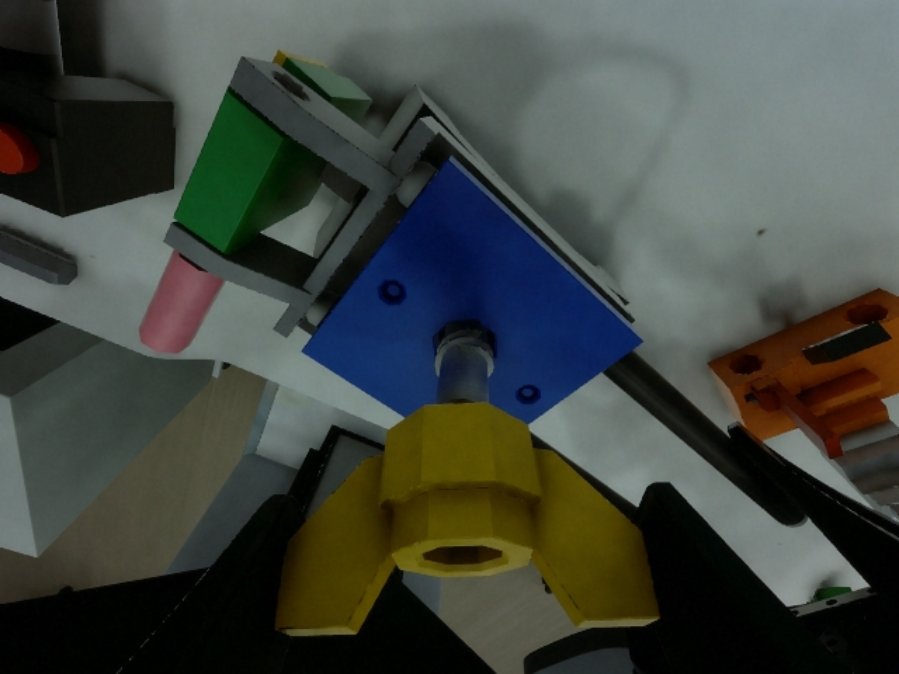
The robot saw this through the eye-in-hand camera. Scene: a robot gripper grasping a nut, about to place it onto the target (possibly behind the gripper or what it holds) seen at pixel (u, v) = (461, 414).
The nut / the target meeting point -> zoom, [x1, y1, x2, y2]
[230, 274, 630, 674]
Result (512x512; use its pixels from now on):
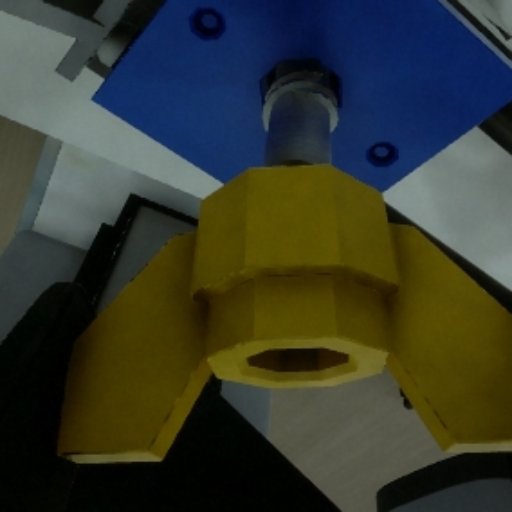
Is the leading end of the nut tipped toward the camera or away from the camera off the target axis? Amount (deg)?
Toward, 14°
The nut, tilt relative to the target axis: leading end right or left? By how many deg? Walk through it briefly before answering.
Leading end at (292, 212)
30 mm back along its center line: (298, 388)
If it were straight, that would be at (282, 368)
The difference has a component of 18.0 px right
At about 6.68 px/mm, that's 18.0 / 6.68 = 2.7 mm
Its rear end leans asin(2.7 / 30) = 5° that way, so its leading end points left
So: Left, 5°
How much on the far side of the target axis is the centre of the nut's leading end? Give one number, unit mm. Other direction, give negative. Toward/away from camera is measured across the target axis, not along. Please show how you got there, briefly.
Leading end at (292, 212), target at (296, 180)
Gap along the axis ≈ 12.4 mm
Pushed straight on, it lands at (295, 170)
Its miss has a component of 9.7 px toward the camera
Scale that way ≈ 3.37 px/mm
Offset = 9.7 / 3.37 = 2.9 mm
So: -2.9
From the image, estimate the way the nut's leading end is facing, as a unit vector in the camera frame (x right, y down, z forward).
[-0.02, -0.71, 0.70]
